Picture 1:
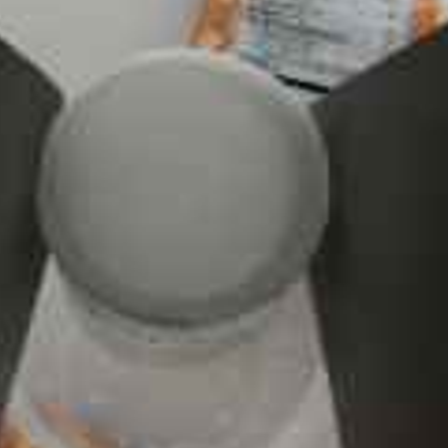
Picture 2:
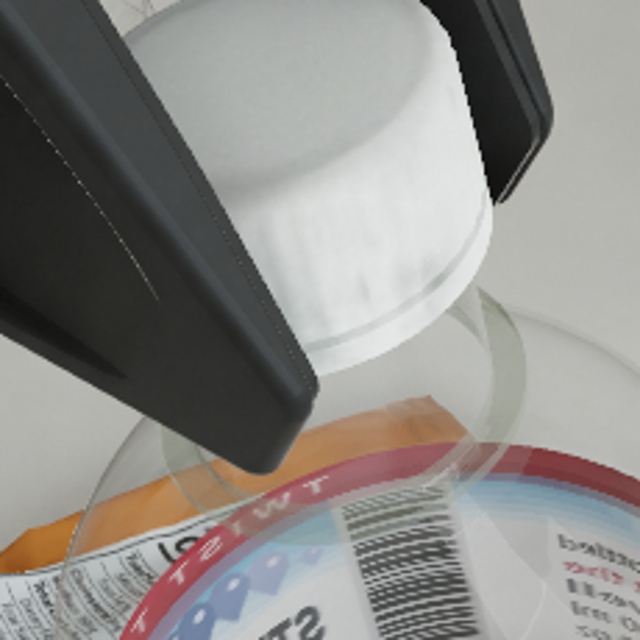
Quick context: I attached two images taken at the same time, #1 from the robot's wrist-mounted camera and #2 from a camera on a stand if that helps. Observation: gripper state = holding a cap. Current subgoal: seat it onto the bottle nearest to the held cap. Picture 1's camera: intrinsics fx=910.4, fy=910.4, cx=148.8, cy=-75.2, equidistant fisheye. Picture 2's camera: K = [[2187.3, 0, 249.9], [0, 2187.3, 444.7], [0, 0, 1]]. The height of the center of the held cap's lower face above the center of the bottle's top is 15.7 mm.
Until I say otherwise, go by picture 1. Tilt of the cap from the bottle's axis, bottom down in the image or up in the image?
up

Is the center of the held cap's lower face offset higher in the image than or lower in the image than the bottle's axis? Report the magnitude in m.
0.0006 m higher

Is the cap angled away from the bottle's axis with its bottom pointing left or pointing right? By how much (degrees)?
1 degree right
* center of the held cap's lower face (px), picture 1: [181, 216]
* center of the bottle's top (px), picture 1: [175, 252]
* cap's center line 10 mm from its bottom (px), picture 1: [183, 193]
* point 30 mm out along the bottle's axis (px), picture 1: [185, 183]
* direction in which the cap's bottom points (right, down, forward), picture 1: [0.01, 0.52, 0.85]
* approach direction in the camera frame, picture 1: [0.00, 0.54, 0.84]
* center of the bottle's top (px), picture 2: [338, 386]
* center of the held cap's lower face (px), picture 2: [300, 243]
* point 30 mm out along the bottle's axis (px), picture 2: [249, 88]
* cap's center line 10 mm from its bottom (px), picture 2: [267, 137]
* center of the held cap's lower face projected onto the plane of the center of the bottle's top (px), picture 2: [343, 390]
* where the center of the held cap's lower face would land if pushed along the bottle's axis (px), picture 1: [176, 247]

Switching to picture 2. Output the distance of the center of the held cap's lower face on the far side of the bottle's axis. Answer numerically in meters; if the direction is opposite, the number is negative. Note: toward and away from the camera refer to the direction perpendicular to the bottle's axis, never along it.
-0.0005
